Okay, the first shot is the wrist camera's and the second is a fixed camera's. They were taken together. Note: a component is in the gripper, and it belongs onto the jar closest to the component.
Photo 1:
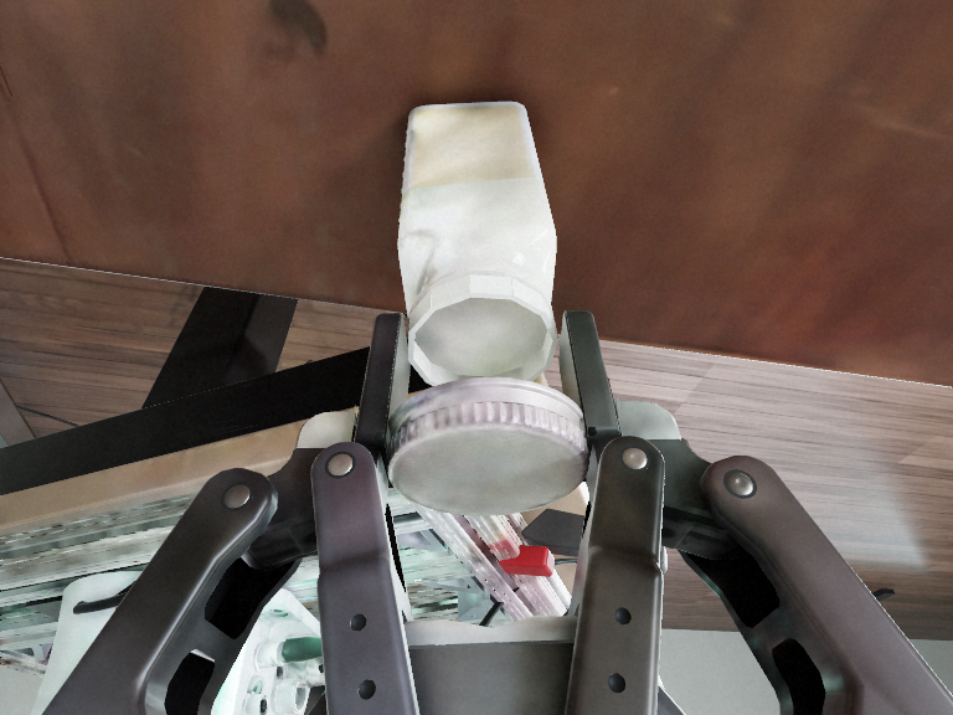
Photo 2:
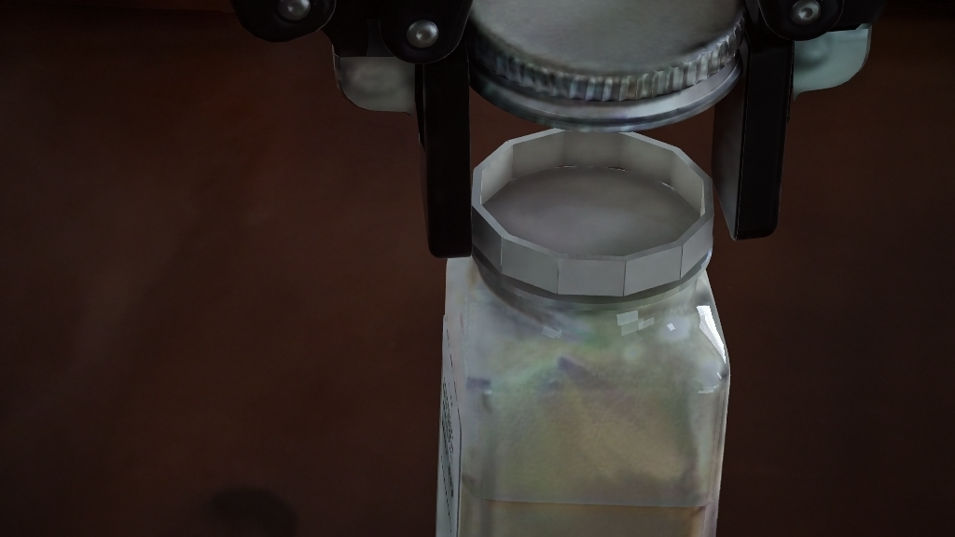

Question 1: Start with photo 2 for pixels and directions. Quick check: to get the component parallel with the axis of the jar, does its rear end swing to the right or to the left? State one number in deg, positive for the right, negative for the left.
0
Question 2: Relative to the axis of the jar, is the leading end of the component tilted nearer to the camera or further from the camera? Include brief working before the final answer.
If it were straight, the component would be seen about 59° from end-on
It's seen about 55° from end-on
Its rear end leans 59 - 55 = 4° nearer to the camera, so its leading end points further from the camera
Final answer: Further
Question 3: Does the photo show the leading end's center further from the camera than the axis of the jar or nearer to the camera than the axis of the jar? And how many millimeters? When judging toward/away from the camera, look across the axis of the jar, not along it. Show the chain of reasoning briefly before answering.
Photo 2: leading end at [598, 48], jar at [592, 191]
Photo 1: leading end at [486, 435], jar at [482, 350]
Let g be the gap along the axis, d the offset away from photo 2's camera, and s the offset to the right in photo 2
s ≈ -0.3 mm
In photo 2 it looks 21.5 mm out along the axis: 0.83 g + 0.55 d = 21.5
In photo 1 it looks 18.9 mm out along the axis: 0.72 g - 0.68 d + 0.13 s = 18.9
Solving: g = 26.1 mm, d = -0.2 mm
Final answer: Nearer, 0.2 mm
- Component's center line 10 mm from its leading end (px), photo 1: [488, 476]
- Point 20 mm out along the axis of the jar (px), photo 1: [486, 413]
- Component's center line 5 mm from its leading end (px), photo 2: [600, 20]
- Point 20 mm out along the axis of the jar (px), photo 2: [598, 81]
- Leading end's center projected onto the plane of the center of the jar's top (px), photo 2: [590, 191]
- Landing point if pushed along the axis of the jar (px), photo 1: [481, 350]
